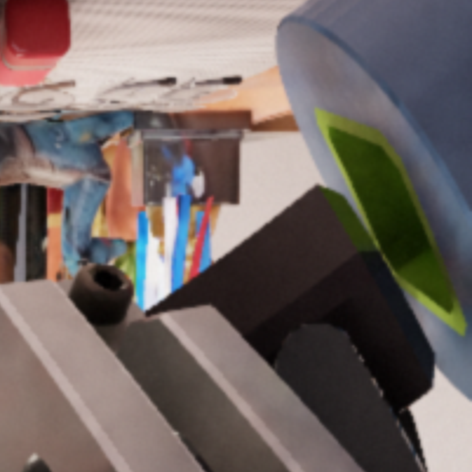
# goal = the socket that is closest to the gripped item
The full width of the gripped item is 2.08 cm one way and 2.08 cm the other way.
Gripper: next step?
Tilt the gripped item's back end 11.9 degrees towards the camera, pivoting on its leading end. Turn it 8.2 degrees counterclockwise, as seen from its back end. Move the gripped item 5.4 mm up in the image and 8.8 mm away from the camera. Then guide it straight in.
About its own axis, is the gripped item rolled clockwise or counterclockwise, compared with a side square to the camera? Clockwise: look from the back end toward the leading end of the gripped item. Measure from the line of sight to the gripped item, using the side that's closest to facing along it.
Clockwise
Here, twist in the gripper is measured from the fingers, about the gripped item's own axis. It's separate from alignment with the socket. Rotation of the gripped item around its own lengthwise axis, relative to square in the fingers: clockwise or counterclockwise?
Clockwise
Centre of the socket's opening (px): (389, 215)
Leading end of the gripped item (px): (391, 273)
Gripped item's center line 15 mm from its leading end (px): (282, 352)
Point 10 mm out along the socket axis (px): (324, 263)
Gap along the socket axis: 5.4 mm
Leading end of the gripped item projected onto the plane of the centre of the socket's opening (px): (428, 244)
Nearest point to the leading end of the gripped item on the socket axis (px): (355, 241)
